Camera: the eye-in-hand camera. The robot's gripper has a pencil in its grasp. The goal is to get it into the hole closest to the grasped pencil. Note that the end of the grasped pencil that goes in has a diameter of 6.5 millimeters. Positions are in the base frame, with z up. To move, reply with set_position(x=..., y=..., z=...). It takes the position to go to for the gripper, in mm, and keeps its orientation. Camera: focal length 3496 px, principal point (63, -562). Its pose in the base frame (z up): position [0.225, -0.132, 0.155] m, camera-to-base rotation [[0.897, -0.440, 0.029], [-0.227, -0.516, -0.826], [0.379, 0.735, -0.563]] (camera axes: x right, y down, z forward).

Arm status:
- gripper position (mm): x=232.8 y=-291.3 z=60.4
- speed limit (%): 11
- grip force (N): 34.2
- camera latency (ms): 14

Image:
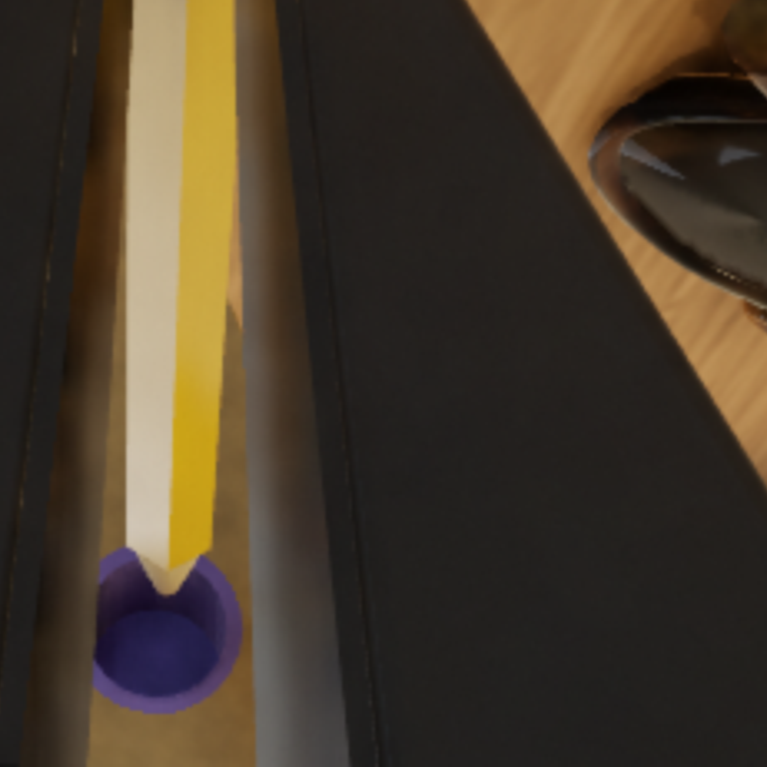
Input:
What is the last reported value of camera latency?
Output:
14 ms
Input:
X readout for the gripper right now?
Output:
232.8 mm
